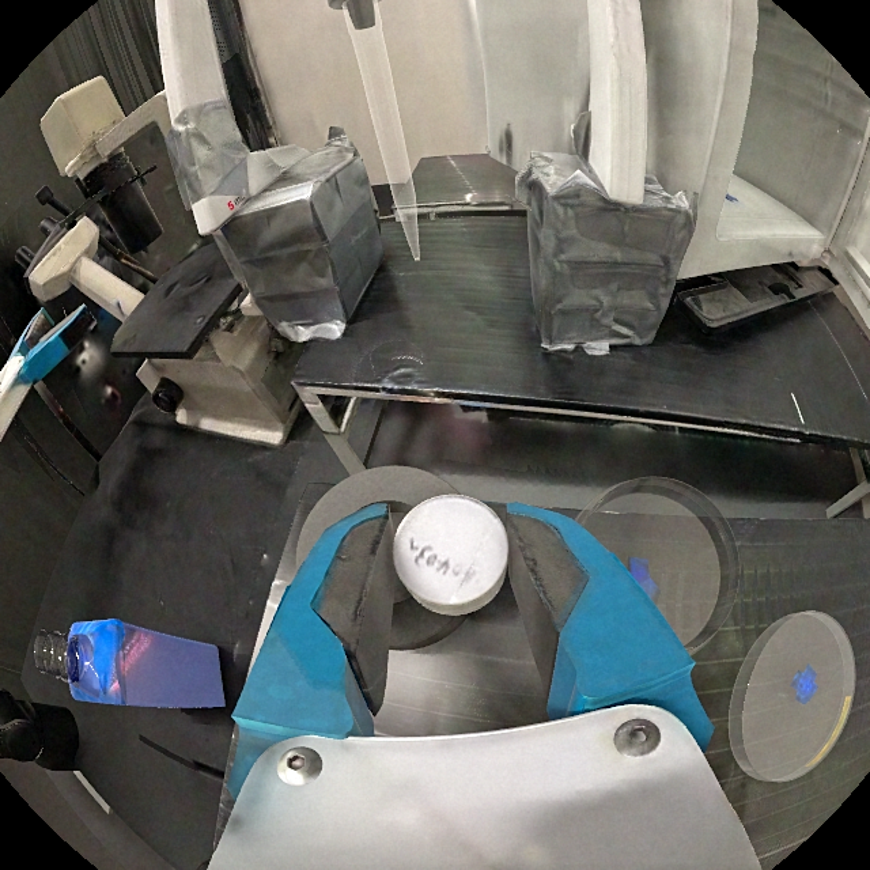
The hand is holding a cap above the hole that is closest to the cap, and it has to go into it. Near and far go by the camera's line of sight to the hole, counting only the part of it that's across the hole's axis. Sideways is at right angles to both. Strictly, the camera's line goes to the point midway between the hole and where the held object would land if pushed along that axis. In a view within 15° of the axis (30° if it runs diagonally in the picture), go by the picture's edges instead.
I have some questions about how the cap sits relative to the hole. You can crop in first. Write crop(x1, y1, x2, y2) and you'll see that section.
crop(160, 350, 630, 820)
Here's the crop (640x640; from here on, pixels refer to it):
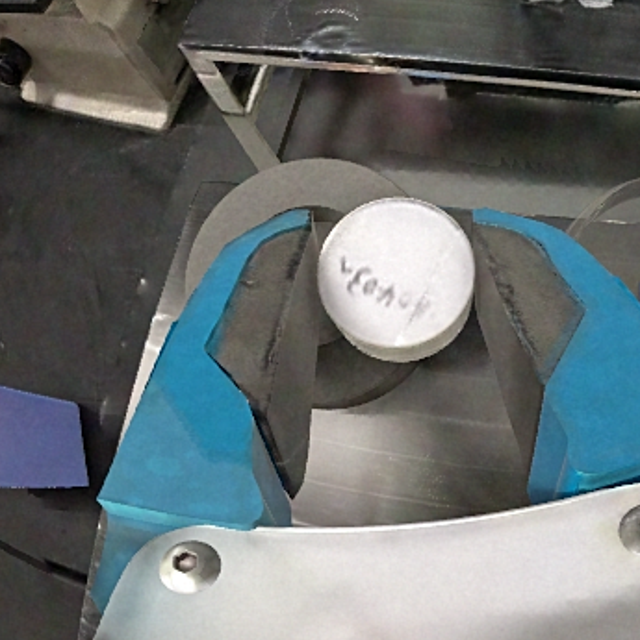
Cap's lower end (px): [401, 291]
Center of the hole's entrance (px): [304, 273]
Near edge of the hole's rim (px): [343, 335]
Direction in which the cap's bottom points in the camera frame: [0.11, 0.53, 0.84]
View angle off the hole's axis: 22.1 degrees
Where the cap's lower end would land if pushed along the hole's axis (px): [402, 295]
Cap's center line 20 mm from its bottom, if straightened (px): [394, 271]

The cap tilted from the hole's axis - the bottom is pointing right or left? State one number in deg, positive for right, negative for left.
-0.1

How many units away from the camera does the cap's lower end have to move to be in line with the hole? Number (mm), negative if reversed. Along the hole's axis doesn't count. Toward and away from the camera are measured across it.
22.3

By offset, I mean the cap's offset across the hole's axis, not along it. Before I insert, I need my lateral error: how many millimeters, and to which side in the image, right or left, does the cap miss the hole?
20.8 mm, right
